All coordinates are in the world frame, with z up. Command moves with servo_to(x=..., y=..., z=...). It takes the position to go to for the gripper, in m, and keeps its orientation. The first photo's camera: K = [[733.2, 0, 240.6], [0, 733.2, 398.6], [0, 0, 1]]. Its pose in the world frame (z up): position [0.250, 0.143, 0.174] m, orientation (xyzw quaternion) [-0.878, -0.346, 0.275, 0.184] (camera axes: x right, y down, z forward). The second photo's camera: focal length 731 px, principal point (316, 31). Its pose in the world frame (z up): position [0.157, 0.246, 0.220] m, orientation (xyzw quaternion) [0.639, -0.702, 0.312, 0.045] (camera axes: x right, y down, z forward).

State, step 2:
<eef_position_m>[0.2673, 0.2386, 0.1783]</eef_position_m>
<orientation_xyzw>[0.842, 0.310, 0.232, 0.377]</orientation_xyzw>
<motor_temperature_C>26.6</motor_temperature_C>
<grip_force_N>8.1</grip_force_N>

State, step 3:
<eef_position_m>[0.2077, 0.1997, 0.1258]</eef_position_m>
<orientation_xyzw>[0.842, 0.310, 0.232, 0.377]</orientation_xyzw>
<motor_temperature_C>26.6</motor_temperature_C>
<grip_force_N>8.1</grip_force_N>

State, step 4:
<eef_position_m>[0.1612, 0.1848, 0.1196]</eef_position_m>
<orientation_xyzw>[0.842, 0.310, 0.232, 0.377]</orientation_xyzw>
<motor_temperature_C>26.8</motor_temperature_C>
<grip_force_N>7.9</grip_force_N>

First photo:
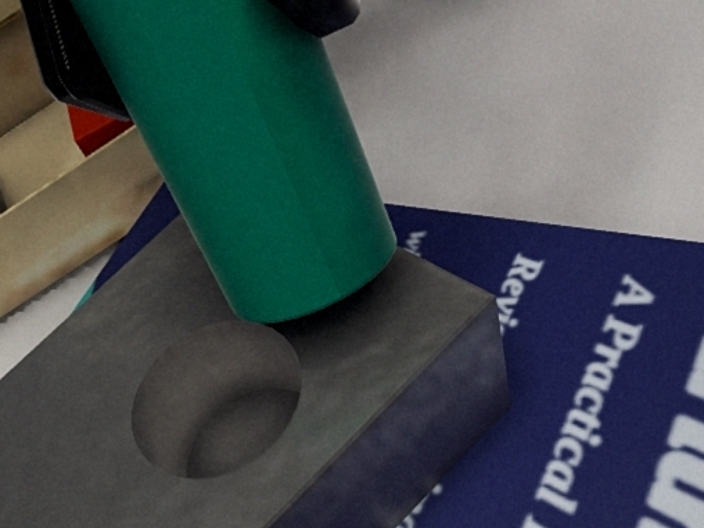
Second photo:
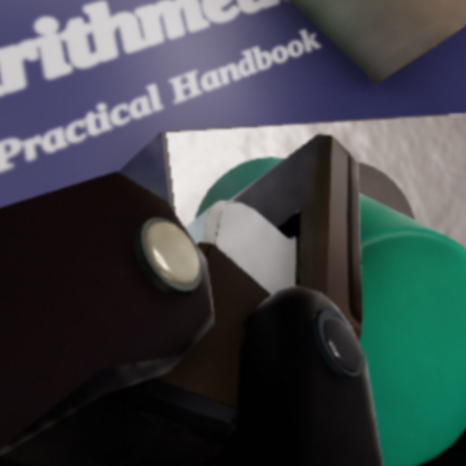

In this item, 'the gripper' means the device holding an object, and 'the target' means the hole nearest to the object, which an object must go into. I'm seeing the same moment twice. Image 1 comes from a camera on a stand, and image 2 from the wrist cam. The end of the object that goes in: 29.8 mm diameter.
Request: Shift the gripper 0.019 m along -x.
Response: servo_to(x=0.1422, y=0.1848, z=0.1196)

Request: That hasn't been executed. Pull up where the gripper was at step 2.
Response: [0.2673, 0.2386, 0.1783]

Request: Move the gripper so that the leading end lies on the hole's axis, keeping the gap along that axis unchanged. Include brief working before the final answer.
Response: Now at [0.1612, 0.1848, 0.1196]
Move by [-0.0022, -0.0256, 0.0000]
x: 0.1612 - 0.0022 = 0.1590
y: 0.1848 - 0.0256 = 0.1592
z: 0.1196 + 0.0000 = 0.1196
So: servo_to(x=0.1590, y=0.1592, z=0.1196)
